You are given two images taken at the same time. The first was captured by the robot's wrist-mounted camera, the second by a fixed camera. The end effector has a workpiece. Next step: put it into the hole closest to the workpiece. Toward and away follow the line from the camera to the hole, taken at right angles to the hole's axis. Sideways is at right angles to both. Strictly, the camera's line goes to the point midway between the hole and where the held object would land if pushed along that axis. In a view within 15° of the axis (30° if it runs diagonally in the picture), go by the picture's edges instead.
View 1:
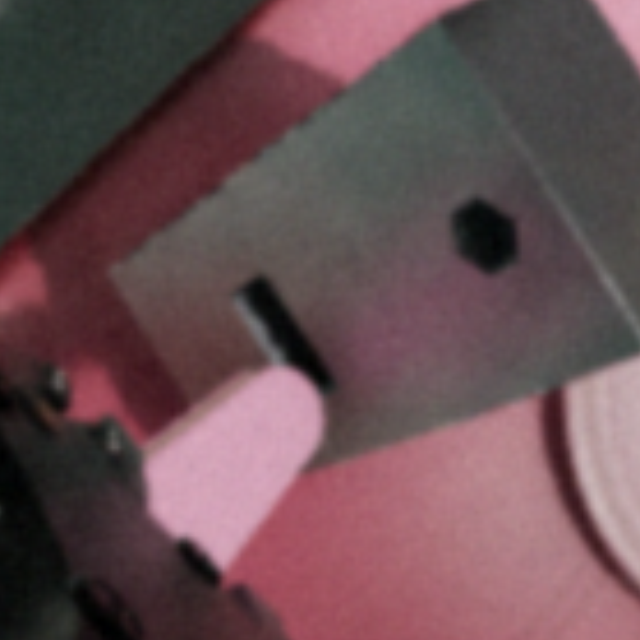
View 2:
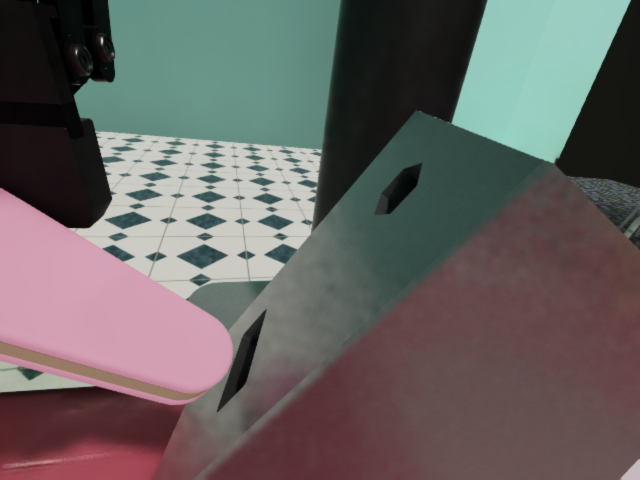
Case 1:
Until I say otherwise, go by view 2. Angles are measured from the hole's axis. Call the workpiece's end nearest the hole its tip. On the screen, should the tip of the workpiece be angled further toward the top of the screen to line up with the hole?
No
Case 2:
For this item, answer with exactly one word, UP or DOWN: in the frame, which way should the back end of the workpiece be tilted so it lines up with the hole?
UP
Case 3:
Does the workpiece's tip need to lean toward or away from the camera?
It needs to lean toward the camera.
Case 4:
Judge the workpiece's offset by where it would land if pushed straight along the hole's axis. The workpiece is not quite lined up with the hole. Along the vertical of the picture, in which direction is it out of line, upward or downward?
Downward
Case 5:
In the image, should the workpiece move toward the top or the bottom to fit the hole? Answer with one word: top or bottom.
top
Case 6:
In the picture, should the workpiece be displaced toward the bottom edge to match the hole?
No
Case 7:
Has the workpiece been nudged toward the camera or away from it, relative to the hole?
Toward it
